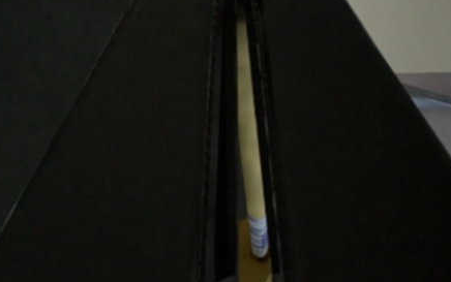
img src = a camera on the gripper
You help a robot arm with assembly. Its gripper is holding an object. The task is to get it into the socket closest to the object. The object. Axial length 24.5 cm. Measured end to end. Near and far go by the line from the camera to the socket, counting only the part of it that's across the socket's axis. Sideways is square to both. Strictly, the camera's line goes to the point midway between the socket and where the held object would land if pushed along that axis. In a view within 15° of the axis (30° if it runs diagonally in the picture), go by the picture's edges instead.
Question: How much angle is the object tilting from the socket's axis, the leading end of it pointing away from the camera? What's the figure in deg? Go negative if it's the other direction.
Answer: 6
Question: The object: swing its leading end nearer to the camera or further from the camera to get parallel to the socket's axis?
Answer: Nearer
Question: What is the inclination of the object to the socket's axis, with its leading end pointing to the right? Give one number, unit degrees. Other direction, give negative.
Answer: -4
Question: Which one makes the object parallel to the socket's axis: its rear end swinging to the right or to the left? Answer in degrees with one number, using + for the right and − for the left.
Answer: -4
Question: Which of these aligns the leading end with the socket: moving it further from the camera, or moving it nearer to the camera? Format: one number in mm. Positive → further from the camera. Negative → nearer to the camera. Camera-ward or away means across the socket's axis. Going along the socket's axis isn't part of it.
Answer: -0.3
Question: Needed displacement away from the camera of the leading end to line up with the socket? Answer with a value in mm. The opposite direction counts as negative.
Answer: -0.3
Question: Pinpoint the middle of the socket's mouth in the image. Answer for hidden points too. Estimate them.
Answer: [260, 251]
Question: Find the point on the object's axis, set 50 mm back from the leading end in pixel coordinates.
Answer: [258, 223]
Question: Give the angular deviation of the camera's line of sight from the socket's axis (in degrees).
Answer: 16 deg
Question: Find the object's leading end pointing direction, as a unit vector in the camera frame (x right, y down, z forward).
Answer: [0.04, 0.48, 0.88]
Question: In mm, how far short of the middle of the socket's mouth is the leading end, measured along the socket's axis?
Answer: 2.6 mm
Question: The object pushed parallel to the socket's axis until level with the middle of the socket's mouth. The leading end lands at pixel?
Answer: [260, 251]
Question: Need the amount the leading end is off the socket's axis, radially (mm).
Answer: 0.3 mm
